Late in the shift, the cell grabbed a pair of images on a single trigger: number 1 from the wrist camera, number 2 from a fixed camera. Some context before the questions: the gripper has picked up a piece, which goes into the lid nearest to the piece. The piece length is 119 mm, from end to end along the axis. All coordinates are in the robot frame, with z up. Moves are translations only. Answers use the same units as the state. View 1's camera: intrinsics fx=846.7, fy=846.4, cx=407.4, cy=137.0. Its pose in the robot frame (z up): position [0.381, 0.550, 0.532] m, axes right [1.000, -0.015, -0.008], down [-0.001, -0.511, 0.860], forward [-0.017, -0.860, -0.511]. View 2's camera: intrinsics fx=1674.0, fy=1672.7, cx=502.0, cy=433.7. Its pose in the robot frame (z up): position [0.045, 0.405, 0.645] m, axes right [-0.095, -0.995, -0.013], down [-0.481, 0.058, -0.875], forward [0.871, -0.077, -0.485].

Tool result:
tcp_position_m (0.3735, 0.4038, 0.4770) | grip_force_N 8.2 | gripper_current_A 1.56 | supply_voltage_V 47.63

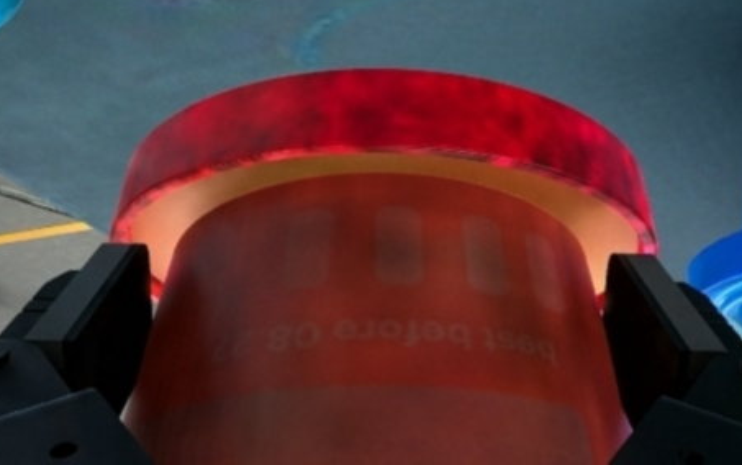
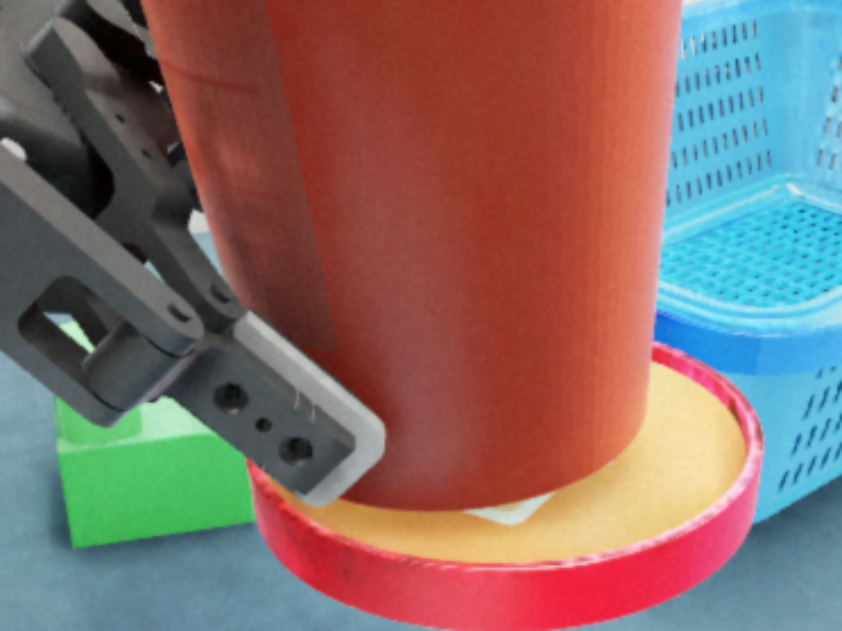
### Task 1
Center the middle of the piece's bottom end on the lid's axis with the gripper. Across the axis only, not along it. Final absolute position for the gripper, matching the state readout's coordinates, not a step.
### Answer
(0.3739, 0.3939, 0.4770)

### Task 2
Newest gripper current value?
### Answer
1.56 A

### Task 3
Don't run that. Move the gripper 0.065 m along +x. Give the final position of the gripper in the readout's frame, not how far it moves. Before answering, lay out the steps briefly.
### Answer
Now at (0.3735, 0.4038, 0.4770)
Move by (0.0650, 0.0000, 0.0000)
x: 0.3735 + 0.0650 = 0.4385
y: 0.4038 + 0.0000 = 0.4038
z: 0.4770 + 0.0000 = 0.4770
So: (0.4385, 0.4038, 0.4770)
